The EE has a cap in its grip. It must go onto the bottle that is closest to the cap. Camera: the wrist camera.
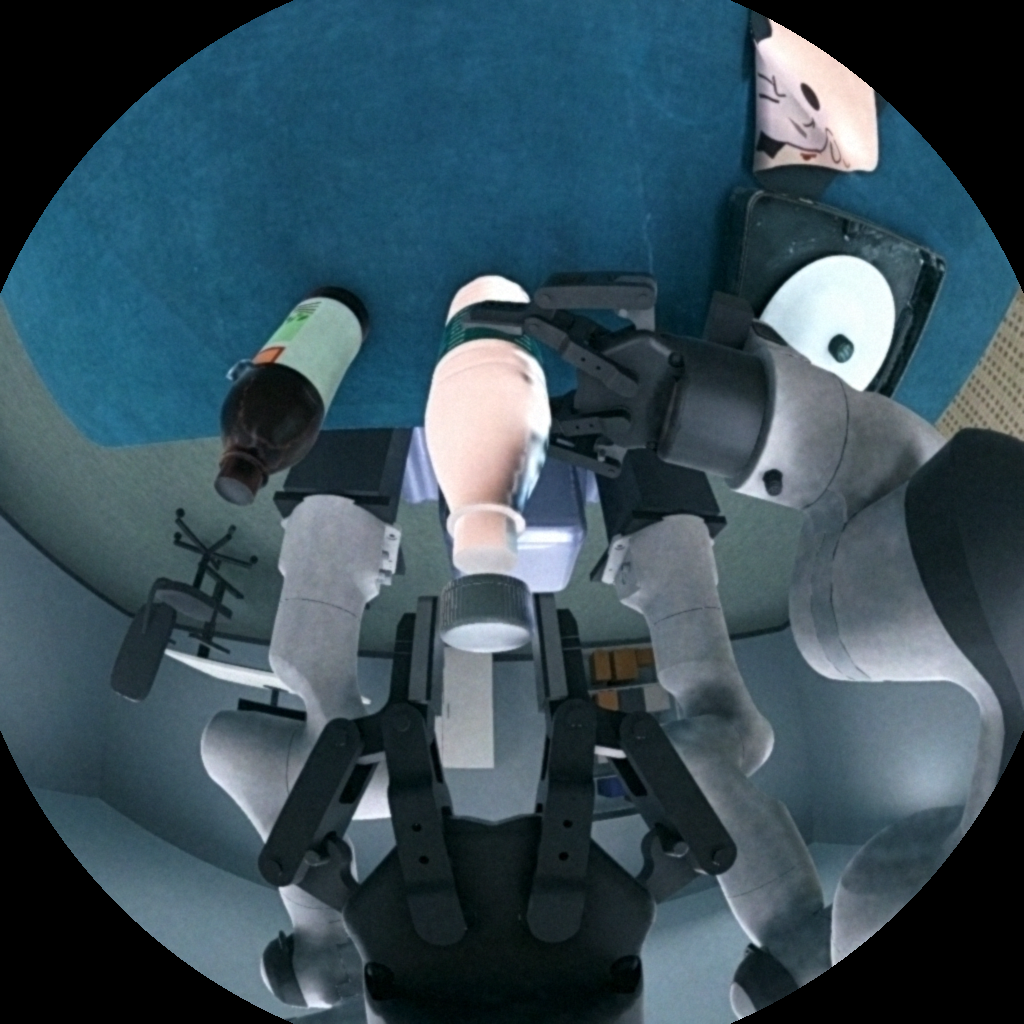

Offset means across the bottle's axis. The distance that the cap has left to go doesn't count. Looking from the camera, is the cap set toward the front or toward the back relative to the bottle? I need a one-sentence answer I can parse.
It is set toward the front.

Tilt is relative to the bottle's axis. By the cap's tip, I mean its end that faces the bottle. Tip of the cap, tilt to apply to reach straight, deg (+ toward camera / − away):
3°
